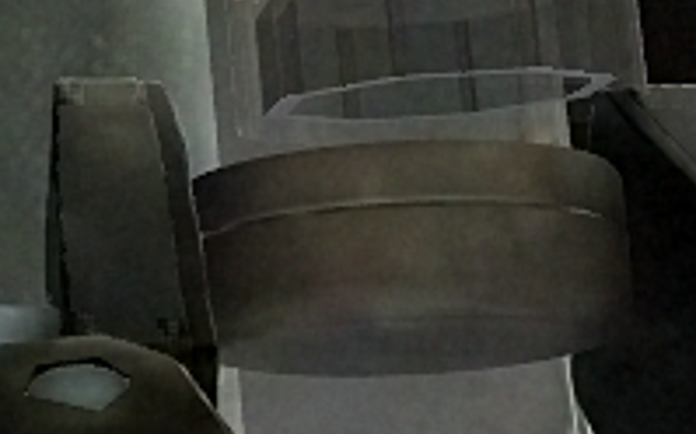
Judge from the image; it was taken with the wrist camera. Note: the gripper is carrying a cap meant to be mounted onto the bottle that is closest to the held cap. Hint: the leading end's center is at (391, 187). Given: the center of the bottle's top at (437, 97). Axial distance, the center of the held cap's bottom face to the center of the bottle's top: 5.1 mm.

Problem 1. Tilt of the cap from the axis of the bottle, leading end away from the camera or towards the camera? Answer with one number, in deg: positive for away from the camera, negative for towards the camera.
6

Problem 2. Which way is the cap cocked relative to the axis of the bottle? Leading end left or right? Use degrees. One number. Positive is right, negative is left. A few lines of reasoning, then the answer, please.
Leading end at (391, 187)
10 mm back along its center line: (405, 356)
If it were straight, that would be at (409, 357)
The difference has a component of 3.5 px left
At about 17.39 px/mm, that's 3.5 / 17.39 = 0.2 mm
Its tail end leans asin(0.2 / 10) = 1° that way, so its leading end points right
Answer: 1

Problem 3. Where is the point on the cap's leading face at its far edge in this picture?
(397, 228)

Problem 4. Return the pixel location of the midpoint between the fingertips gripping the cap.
(370, 222)

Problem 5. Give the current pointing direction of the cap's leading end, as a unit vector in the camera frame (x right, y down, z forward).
[-0.02, -0.95, 0.31]

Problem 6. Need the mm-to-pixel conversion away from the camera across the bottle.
2.2

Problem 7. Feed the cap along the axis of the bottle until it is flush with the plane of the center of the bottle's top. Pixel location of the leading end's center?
(383, 103)

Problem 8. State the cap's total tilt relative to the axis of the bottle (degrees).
6
